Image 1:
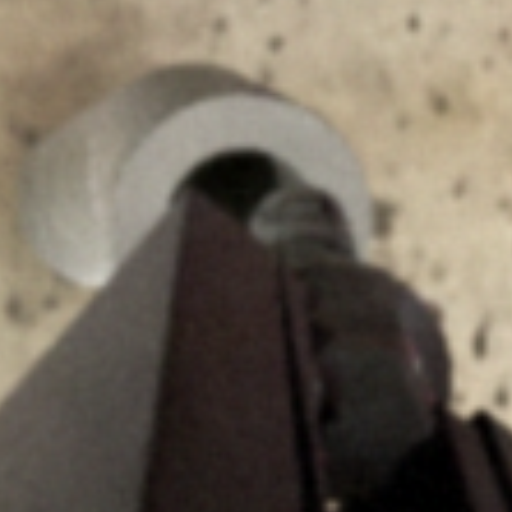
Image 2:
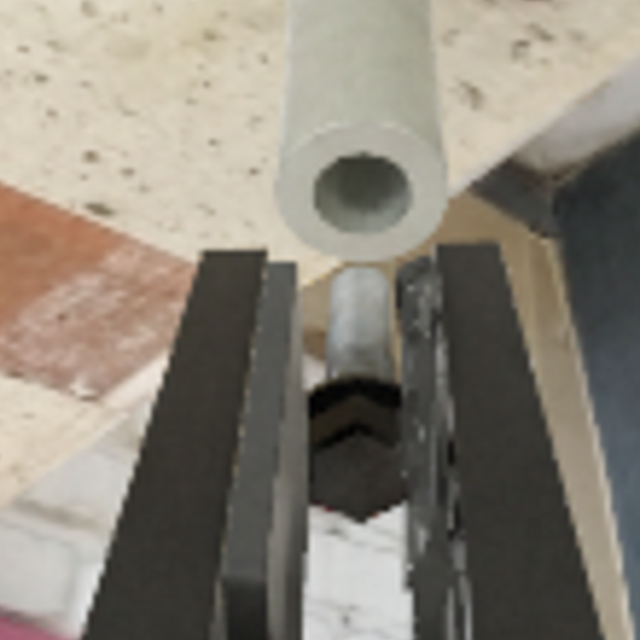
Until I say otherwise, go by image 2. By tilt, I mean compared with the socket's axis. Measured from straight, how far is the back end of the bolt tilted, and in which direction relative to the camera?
10°, toward the camera
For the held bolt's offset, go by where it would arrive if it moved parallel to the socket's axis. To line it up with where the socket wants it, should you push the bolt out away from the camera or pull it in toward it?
Pull in
